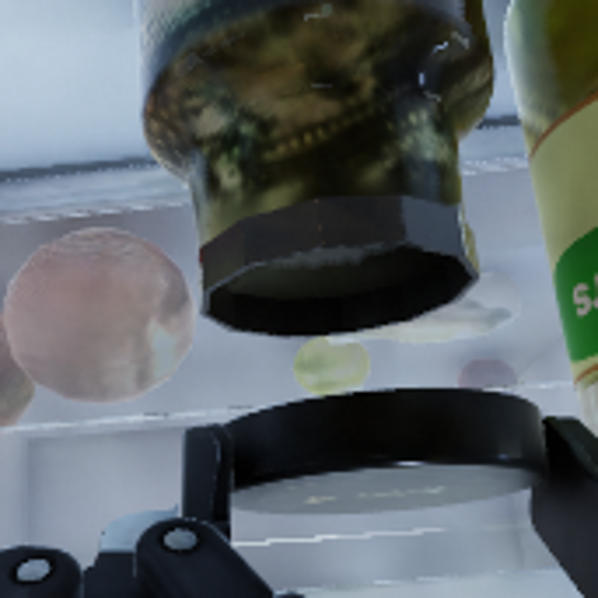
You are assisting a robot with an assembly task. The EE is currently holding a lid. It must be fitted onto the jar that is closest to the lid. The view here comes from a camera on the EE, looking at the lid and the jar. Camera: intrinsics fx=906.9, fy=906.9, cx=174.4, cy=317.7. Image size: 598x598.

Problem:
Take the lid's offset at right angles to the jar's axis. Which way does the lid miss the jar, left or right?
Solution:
right
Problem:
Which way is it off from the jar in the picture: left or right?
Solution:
Right
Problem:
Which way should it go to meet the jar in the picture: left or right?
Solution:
Left
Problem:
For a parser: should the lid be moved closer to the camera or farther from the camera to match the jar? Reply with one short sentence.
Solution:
It should be moved closer to the camera.
